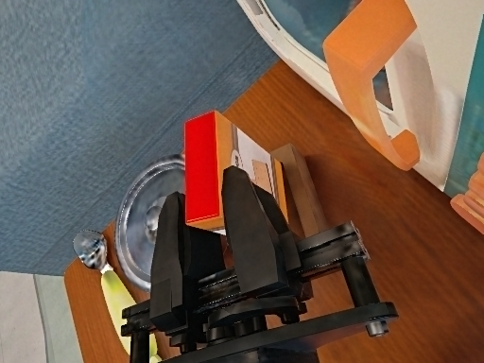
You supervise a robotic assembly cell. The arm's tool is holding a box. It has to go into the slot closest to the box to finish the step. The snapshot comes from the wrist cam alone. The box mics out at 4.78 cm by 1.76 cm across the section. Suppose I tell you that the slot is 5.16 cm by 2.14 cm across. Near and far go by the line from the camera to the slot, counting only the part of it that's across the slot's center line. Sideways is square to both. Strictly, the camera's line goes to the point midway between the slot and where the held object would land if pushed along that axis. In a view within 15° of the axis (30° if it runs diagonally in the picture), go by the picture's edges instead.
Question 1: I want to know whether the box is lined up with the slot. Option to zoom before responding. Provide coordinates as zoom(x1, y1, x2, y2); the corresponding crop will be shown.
zoom(160, 100, 350, 290)
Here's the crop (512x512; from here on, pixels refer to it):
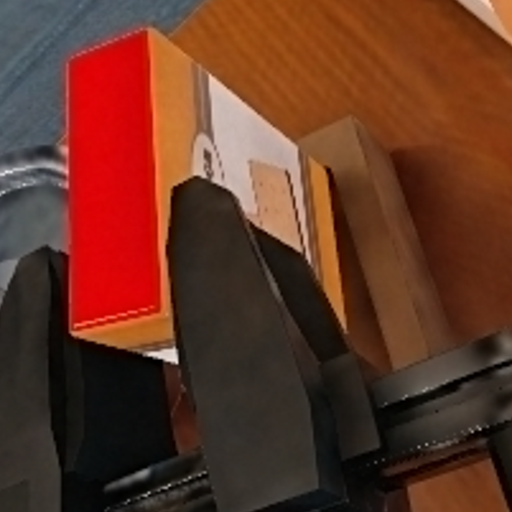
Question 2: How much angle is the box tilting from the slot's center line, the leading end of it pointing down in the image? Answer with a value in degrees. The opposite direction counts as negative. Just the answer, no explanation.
1
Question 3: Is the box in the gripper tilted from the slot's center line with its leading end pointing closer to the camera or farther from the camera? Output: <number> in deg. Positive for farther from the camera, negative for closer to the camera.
-1
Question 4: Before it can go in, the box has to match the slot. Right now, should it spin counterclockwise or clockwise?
counterclockwise
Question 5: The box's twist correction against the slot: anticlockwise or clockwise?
The twist correction is anticlockwise.
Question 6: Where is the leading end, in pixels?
[304, 277]
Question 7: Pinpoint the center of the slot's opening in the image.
[318, 282]
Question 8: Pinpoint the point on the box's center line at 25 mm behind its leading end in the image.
[253, 250]
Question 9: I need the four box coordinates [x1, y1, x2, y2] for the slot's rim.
[250, 164, 396, 409]
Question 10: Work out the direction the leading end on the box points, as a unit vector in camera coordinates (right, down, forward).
[0.49, 0.27, 0.83]
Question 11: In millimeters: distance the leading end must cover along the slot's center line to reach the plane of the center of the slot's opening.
3 mm
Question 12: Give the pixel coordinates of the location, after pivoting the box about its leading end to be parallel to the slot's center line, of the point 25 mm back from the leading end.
[254, 252]
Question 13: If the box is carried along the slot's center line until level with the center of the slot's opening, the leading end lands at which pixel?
[309, 280]
